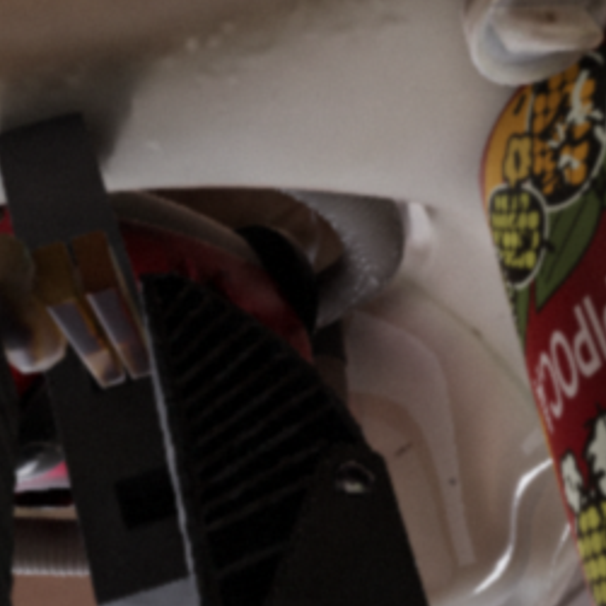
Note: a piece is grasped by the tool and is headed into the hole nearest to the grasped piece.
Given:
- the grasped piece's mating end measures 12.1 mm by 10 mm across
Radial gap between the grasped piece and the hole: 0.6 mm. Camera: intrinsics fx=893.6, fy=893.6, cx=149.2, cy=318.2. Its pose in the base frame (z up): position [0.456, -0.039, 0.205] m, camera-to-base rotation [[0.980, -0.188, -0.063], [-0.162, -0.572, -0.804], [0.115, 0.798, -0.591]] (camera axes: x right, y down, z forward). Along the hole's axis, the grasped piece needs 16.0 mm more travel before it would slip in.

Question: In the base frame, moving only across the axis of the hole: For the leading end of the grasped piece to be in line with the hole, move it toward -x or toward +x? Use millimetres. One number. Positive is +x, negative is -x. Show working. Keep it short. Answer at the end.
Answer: Move to the right ≈ -2.8 mm, along [0.98, 0.00, -0.19]
Move away from the viewer ≈ 10.4 mm, along [-0.19, 0.00, -0.98]
x: -2.8 × 0.98 + 10.4 × -0.19 = -4.7 mm
Final answer: -4.7
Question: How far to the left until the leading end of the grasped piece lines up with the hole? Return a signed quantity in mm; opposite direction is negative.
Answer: +2.8
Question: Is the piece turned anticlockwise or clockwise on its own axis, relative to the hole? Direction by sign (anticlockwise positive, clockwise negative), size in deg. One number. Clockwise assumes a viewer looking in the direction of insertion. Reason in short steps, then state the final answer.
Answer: Across its leading end, its midline runs from (96, 366) to (151, 350)
Matched to the hole, that would run from (96, 367) to (150, 350)
So it's rolled about 2° clockwise
Final answer: -2
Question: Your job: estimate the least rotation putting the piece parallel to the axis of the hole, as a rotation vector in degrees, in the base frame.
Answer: [-17, 0, 1]
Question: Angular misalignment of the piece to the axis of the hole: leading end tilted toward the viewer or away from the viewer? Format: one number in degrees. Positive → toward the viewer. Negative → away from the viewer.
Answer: -17
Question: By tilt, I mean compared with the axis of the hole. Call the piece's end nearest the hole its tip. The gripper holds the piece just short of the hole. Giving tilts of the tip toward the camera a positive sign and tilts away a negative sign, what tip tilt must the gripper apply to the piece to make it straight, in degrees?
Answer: +17°
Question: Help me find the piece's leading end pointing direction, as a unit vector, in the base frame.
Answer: [-0.01, -0.95, -0.30]
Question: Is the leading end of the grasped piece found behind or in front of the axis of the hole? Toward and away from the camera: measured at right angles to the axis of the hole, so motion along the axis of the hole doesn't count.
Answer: in front
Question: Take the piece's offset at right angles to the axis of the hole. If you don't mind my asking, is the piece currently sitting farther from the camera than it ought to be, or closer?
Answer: closer
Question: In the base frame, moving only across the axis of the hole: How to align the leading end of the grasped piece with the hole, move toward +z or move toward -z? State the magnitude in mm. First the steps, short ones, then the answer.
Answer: Move to the right ≈ -2.8 mm, along [0.98, 0.00, -0.19]
Move away from the viewer ≈ 10.4 mm, along [-0.19, 0.00, -0.98]
z: -2.8 × -0.19 + 10.4 × -0.98 = -9.7 mm
Final answer: -z, 9.7 mm
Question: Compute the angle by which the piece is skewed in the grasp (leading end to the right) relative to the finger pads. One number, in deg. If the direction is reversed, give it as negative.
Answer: +4
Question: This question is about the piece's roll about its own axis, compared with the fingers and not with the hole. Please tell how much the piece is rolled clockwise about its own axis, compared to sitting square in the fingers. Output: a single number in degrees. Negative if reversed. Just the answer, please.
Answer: -7
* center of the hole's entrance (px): (112, 365)
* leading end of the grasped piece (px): (123, 358)
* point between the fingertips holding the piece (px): (75, 340)
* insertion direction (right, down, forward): [0.16, 0.57, 0.80]
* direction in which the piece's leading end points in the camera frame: [0.11, 0.31, 0.94]
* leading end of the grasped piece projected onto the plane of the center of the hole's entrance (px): (136, 397)
